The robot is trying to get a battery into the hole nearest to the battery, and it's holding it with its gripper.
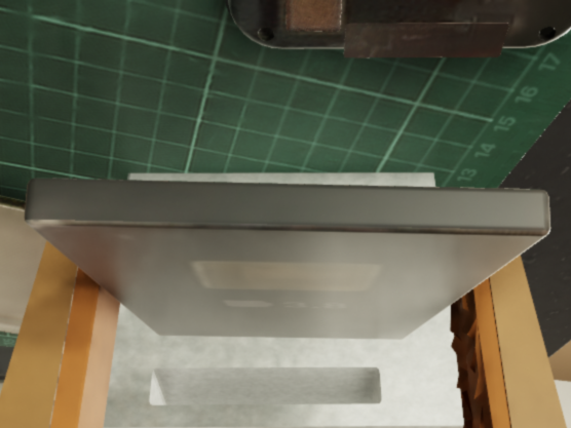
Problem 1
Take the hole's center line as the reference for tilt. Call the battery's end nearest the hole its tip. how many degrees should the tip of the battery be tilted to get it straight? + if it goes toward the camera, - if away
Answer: +21°
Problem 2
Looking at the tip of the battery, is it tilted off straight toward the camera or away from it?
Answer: Away
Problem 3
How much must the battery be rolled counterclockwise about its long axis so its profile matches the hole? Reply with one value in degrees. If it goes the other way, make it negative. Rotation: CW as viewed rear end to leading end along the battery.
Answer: 1
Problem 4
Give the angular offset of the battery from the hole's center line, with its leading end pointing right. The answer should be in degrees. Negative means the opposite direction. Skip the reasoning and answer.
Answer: 0
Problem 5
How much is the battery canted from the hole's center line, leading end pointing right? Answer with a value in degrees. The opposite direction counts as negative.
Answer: 0
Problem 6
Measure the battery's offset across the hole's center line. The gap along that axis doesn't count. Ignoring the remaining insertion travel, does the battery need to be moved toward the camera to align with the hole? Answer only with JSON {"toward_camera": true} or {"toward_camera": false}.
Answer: {"toward_camera": false}
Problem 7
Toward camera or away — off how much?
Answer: 1 mm toward the camera.
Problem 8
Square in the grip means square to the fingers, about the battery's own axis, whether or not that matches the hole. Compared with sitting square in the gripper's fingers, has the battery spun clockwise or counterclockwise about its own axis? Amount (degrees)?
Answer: 0°
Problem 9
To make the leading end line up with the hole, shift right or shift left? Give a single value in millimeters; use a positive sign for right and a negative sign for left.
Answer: -4
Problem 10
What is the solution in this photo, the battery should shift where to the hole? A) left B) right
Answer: A
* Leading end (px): [281, 326]
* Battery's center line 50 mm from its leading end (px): [284, 269]
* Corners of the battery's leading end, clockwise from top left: [158, 313], [403, 317], [403, 340], [157, 335]
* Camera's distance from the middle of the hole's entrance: 16.5 cm
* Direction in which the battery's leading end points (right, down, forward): [-0.03, 0.18, 0.98]
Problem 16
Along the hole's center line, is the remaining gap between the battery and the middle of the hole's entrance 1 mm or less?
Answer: No
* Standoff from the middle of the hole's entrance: 29 mm
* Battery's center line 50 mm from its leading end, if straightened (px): [276, 143]
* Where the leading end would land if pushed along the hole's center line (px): [282, 388]
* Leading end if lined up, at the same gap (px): [261, 323]
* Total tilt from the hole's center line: 21°
